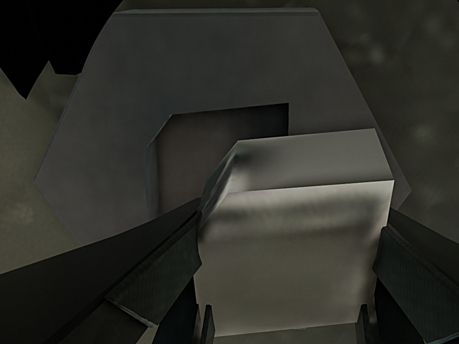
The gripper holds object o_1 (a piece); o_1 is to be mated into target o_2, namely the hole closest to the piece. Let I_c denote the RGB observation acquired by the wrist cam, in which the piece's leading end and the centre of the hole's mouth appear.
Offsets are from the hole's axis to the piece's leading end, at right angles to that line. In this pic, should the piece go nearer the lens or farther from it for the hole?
Farther
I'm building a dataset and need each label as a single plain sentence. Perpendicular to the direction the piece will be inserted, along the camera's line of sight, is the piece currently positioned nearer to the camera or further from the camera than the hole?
It is positioned nearer to the camera.
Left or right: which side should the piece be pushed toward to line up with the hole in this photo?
left
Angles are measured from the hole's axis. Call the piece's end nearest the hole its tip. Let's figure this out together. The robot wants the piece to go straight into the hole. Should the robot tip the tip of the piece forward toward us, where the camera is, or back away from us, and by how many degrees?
Back away from us, 8 degrees.
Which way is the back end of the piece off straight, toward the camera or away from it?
Away from the camera, by 8°.
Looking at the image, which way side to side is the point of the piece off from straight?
Left
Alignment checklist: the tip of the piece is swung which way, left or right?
left
